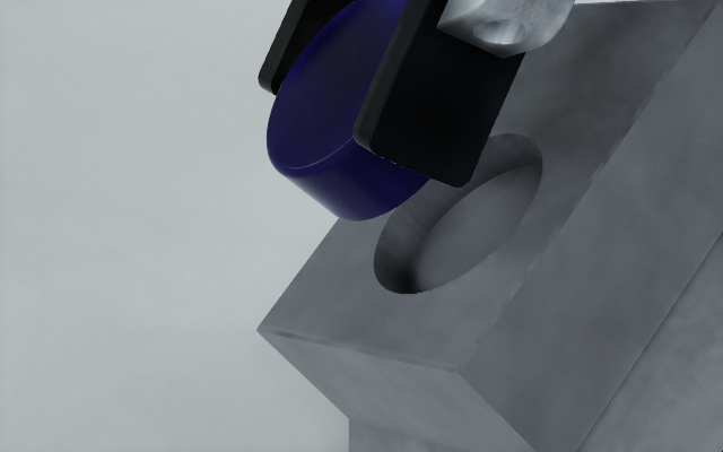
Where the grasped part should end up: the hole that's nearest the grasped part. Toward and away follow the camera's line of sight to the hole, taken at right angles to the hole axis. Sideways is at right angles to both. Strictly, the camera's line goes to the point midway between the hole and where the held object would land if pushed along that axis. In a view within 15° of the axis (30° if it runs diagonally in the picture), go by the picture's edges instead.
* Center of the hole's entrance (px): (456, 213)
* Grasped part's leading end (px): (401, 128)
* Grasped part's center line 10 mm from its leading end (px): (362, 98)
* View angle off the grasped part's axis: 62 degrees
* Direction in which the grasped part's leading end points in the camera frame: [0.72, 0.51, 0.48]
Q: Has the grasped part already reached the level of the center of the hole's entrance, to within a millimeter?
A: No
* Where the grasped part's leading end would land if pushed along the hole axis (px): (510, 244)
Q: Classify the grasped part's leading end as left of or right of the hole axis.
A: Right
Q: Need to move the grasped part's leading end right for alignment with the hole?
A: No
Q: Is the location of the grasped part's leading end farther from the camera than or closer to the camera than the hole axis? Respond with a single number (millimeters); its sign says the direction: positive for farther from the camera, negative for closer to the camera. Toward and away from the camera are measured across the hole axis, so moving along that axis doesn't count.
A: -24
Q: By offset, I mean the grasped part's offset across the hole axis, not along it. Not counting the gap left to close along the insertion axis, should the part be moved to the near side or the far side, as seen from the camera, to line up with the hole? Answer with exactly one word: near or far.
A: far
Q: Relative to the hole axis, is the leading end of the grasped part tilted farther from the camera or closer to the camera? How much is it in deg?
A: 3 degrees farther
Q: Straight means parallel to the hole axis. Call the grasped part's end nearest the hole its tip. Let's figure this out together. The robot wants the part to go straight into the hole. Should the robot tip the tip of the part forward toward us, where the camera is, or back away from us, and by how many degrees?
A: Forward toward us, 3 degrees.
